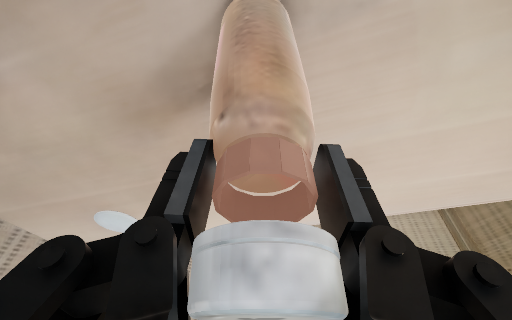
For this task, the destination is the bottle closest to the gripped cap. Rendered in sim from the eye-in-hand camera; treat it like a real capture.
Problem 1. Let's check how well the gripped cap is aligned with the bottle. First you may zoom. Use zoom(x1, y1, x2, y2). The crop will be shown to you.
zoom(160, 110, 370, 320)
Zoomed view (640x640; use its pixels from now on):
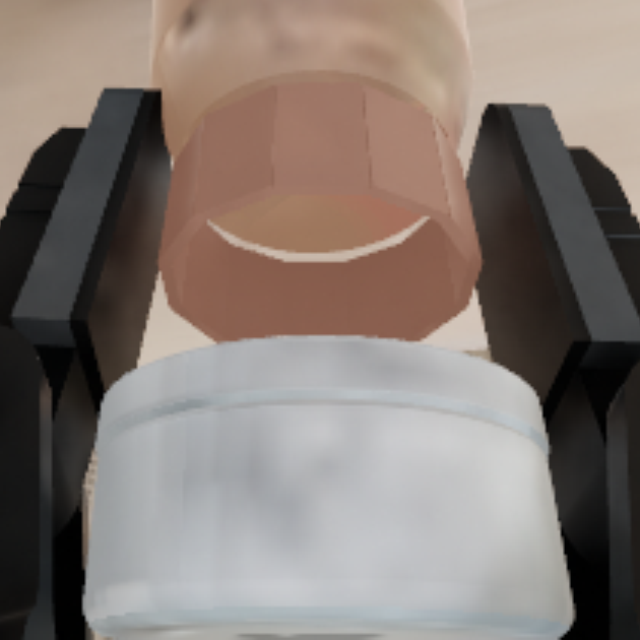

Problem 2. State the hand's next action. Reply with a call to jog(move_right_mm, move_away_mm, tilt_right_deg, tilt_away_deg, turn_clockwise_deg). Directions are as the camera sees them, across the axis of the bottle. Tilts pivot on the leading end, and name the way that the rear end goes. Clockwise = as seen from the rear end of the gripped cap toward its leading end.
jog(0.2, -0.5, 0, -6, 0)

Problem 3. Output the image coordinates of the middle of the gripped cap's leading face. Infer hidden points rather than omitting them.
x=319, y=420

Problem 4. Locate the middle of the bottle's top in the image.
x=319, y=287

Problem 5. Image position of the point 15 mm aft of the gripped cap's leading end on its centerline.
x=321, y=604

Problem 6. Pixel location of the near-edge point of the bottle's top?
x=318, y=182

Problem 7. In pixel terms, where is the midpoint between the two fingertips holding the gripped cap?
x=321, y=175

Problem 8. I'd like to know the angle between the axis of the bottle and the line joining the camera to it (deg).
57 degrees

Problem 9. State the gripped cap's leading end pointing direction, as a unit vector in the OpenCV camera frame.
[0.01, -0.79, 0.61]

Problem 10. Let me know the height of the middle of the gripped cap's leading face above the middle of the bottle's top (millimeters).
14.6 mm

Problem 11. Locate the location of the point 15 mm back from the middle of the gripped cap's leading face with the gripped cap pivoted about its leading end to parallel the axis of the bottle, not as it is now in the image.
x=320, y=601

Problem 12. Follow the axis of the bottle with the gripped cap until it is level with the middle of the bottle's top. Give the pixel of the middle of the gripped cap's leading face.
x=317, y=289

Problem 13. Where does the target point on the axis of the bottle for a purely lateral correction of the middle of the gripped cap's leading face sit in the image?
x=320, y=418
